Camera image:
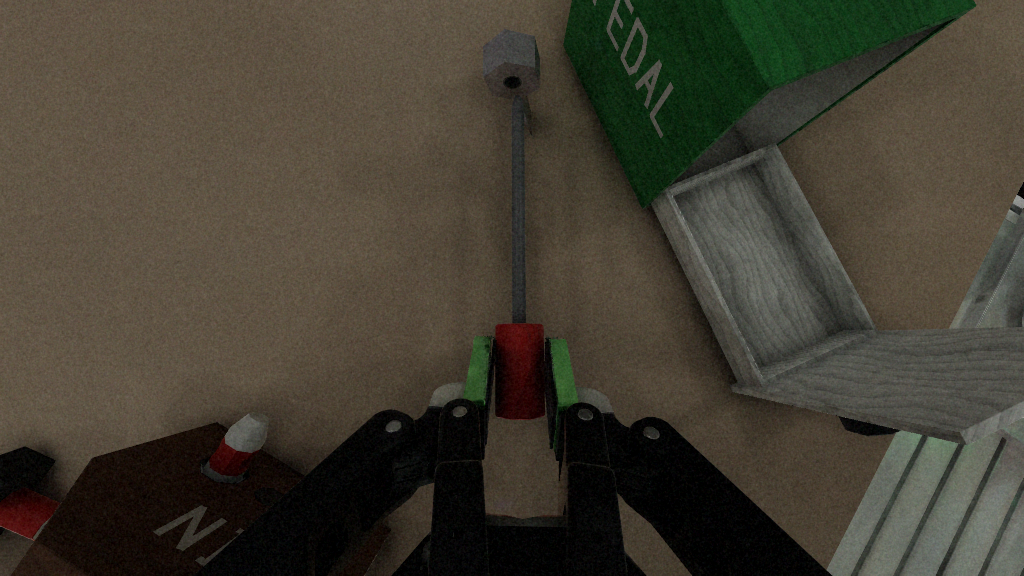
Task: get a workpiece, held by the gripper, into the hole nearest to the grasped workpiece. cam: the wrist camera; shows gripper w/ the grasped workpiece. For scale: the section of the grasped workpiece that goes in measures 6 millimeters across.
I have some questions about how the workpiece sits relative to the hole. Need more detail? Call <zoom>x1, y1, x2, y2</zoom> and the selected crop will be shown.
<zoom>470, 70, 580, 180</zoom>
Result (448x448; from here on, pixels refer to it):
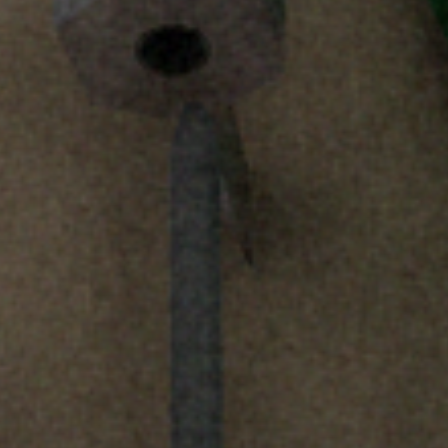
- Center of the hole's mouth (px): x=172, y=51
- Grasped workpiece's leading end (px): x=194, y=105
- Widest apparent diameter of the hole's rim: 64 px
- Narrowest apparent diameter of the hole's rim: 43 px
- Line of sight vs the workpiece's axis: 54°
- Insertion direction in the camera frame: [-0.01, -0.99, 0.14]
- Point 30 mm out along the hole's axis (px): x=175, y=302
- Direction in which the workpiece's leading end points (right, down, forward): [0.00, -0.99, 0.15]
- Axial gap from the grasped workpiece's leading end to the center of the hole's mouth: 3.0 mm
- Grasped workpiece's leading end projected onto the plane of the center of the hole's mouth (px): x=193, y=81
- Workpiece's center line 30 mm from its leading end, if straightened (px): x=197, y=351

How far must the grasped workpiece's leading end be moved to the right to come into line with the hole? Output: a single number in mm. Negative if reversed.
-2.4

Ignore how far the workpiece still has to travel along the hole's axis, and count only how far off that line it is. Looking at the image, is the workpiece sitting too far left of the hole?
No

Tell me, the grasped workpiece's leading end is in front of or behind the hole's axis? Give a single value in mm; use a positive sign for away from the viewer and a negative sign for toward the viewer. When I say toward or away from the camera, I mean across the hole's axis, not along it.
5.3

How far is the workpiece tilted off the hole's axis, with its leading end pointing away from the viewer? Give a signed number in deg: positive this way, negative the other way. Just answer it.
0
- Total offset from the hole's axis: 5.8 mm
